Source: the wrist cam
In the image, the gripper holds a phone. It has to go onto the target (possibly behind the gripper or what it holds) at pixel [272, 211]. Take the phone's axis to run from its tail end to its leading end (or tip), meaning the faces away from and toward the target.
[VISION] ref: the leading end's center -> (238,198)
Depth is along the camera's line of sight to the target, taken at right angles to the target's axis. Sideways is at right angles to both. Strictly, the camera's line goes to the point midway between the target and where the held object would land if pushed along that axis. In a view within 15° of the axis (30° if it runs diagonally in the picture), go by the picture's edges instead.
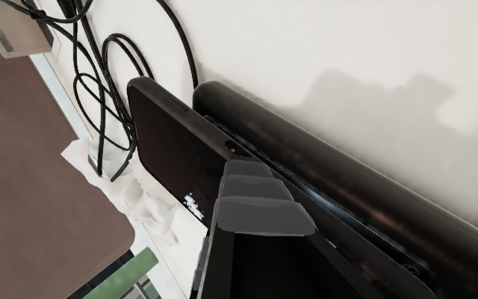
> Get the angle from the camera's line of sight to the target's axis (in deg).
55

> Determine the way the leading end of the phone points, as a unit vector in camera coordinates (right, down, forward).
[0.59, -0.48, 0.64]

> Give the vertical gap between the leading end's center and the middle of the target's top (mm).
7.1

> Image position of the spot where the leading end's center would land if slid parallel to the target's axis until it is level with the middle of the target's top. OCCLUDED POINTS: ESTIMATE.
(245,191)

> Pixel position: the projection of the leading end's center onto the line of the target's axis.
(265,219)

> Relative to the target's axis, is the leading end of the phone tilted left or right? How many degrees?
3 degrees left

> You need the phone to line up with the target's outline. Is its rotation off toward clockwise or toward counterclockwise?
It's off toward clockwise.

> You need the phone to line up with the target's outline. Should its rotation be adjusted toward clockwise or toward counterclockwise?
It should be adjusted toward counterclockwise.

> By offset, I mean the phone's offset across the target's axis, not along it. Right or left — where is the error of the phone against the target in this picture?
Left

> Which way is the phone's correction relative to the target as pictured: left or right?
Right

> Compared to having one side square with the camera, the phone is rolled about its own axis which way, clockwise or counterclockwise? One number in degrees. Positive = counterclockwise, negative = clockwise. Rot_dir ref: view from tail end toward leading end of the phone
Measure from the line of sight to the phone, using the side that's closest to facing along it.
9
